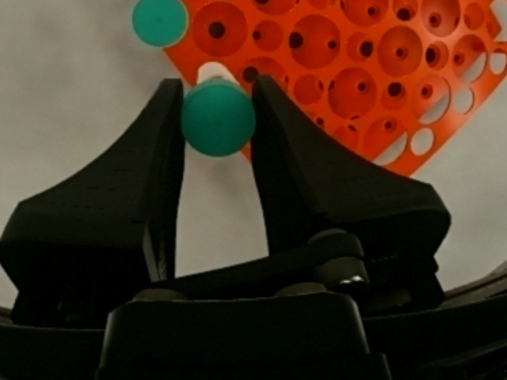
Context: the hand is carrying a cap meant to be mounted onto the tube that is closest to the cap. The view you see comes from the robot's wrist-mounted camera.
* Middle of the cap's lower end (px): [217, 114]
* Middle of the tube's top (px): [219, 96]
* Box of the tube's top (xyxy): [196, 73, 242, 118]
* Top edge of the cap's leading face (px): [217, 78]
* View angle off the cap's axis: 12°
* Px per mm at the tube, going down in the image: 2.7
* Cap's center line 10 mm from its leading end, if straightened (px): [218, 121]
